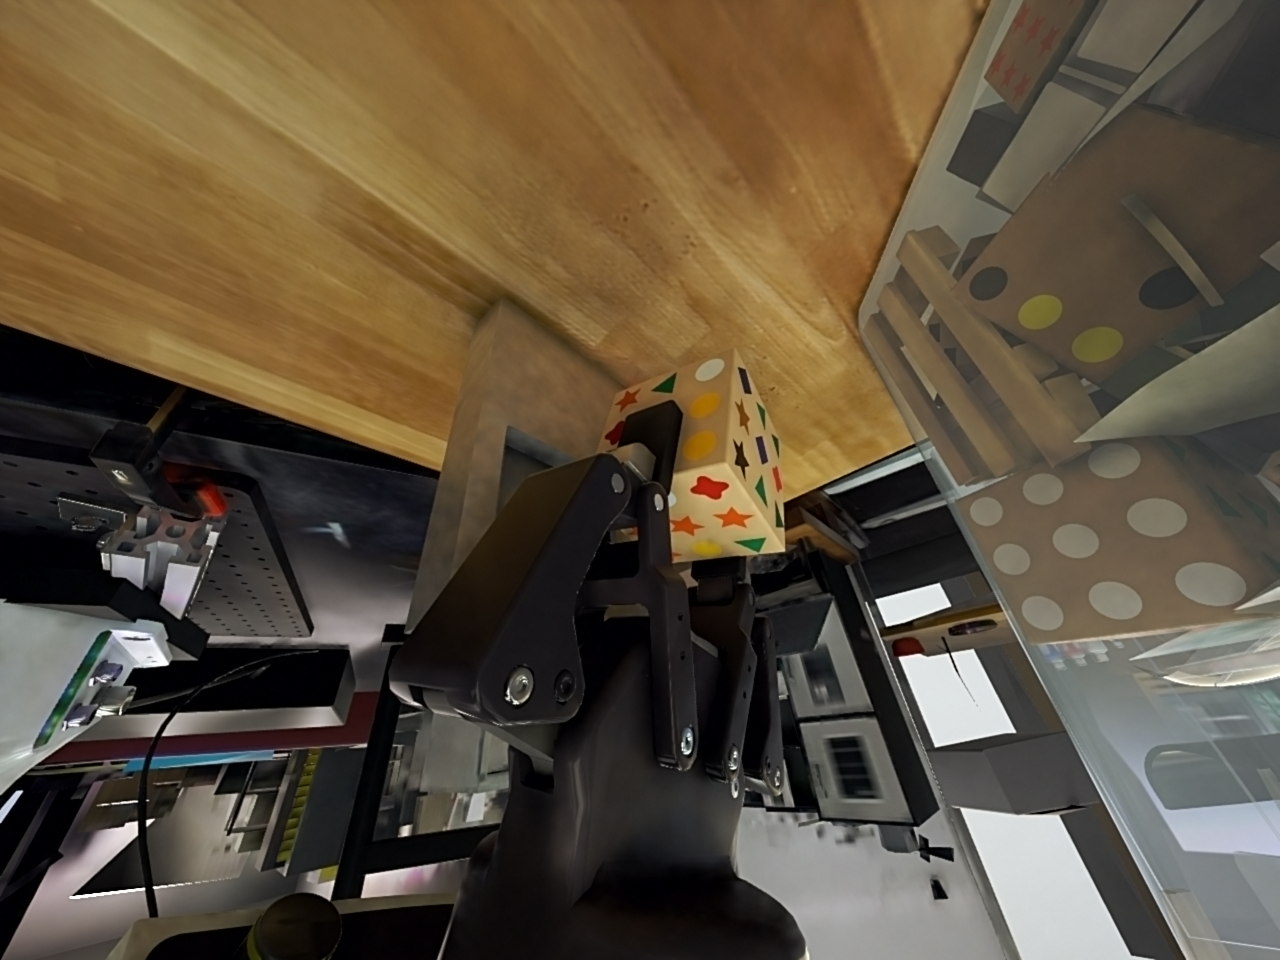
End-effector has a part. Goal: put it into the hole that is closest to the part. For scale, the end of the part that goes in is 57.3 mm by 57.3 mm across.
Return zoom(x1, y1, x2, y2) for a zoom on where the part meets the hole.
zoom(410, 270, 830, 690)
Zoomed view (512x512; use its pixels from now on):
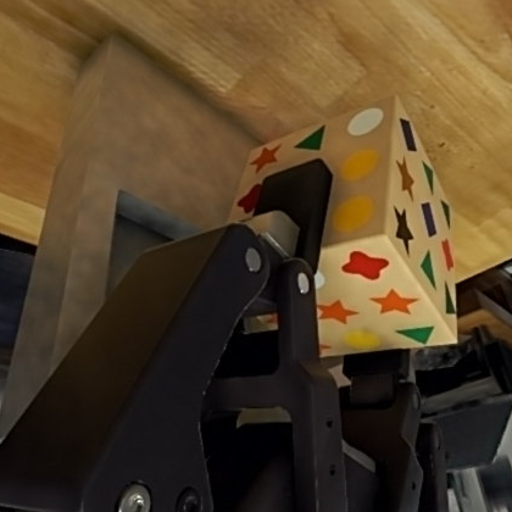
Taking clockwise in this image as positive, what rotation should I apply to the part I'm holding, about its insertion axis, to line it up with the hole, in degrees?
-12°
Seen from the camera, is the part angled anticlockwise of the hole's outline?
No
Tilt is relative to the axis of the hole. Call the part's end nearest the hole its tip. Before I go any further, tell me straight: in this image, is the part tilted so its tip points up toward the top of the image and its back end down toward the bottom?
Yes
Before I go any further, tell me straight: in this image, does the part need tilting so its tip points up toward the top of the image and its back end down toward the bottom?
No
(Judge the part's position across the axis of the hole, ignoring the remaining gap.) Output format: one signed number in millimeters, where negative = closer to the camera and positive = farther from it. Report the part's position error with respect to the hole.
26.0
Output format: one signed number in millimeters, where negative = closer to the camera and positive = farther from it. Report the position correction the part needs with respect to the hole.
-26.0
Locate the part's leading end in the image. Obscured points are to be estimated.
[274, 256]
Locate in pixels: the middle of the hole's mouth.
[188, 294]
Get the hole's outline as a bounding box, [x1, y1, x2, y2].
[96, 187, 255, 396]
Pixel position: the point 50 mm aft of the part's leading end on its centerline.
[405, 225]
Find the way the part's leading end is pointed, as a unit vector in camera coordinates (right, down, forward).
[-0.83, 0.19, 0.53]
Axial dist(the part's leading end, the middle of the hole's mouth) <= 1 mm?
No
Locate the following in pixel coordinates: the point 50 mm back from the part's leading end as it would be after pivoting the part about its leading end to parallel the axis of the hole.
[391, 189]
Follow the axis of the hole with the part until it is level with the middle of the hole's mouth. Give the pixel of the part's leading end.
[233, 279]
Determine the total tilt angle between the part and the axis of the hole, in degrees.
14°
